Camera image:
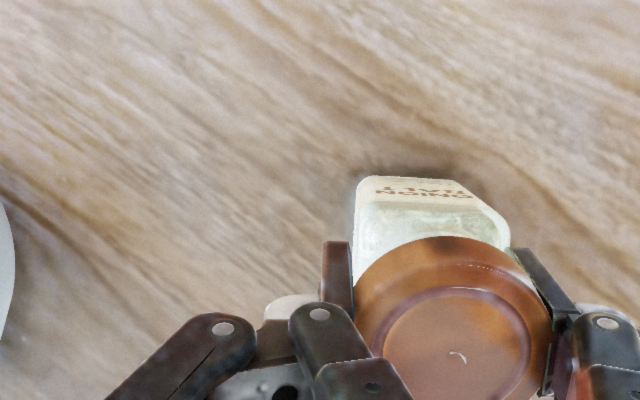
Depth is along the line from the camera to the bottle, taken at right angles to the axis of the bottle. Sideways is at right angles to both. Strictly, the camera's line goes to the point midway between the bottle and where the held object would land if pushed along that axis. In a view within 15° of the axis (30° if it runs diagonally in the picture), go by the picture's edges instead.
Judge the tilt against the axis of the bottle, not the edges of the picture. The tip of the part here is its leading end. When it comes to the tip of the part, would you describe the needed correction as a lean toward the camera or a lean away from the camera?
Away

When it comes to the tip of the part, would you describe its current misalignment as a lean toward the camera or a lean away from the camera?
Toward
